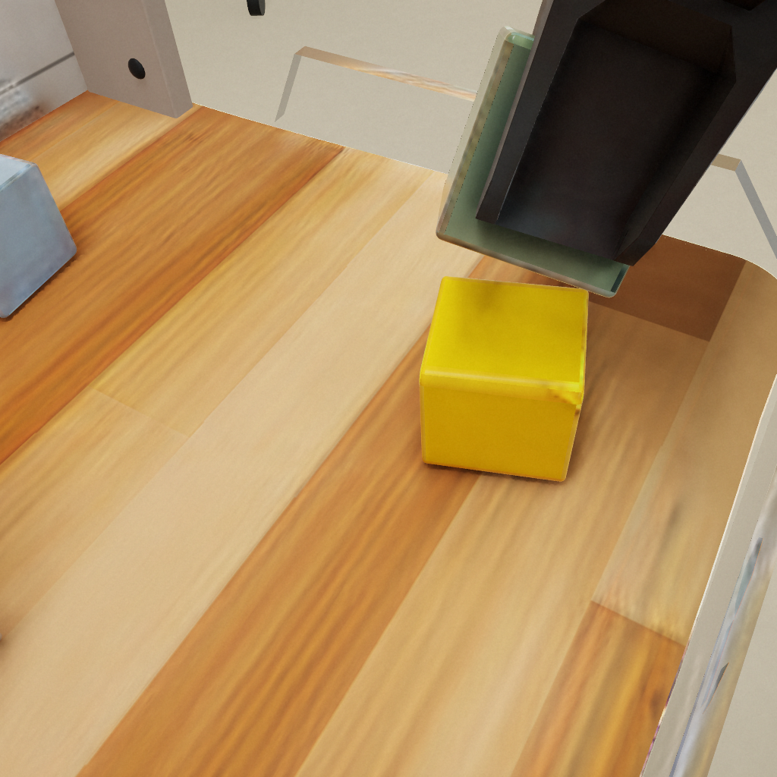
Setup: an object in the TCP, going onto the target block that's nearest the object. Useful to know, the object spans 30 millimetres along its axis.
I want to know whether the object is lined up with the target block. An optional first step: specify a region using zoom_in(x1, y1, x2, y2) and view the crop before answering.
zoom_in(330, 90, 750, 510)
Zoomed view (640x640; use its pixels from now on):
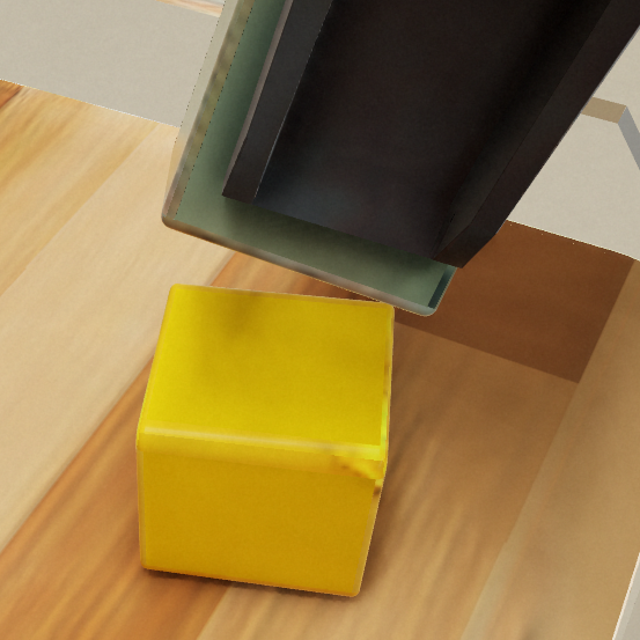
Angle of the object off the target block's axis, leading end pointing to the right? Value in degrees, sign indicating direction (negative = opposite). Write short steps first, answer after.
Leading end at (288, 234)
10 mm back along its center line: (324, 148)
If it were straight, that would be at (295, 158)
The difference has a component of 27.8 px to the right
At about 9.6 px/mm, that's 27.8 / 9.6 = 2.9 mm
Its rear end leans asin(2.9 / 10) = 17° that way, so its leading end points to the left
Answer: -17
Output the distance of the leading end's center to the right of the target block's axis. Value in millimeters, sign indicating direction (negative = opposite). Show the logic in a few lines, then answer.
Leading end at (288, 234), target block at (271, 362)
Gap along the axis ≈ 19.9 mm
Pushed straight on, it lands at (275, 361)
Its miss has a component of 4.5 px to the right
Scale that way ≈ 8.16 px/mm
Offset = 4.5 / 8.16 = 0.6 mm
Answer: 0.6
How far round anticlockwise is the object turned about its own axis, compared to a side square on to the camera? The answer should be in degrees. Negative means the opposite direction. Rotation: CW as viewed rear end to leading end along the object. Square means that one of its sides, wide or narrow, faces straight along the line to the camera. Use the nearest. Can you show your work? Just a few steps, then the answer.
Across its leading end, its midline runs from (163, 190) to (412, 277)
Square to the camera, that would run from (165, 185) to (413, 283)
So it's rolled about 9° anticlockwise
Answer: 9
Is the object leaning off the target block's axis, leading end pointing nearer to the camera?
yes
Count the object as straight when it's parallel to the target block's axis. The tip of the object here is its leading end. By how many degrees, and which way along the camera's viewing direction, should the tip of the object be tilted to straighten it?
24° away from the camera
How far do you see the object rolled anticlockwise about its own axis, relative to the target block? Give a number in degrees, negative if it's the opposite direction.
3
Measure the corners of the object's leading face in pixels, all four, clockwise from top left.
(168, 160), (394, 239), (433, 323), (156, 227)
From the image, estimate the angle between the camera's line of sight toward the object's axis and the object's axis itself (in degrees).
76
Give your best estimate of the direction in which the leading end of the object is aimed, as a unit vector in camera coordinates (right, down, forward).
[-0.31, 0.83, 0.46]
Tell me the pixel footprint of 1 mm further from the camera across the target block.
5.7
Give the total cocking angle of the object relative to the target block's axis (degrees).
29
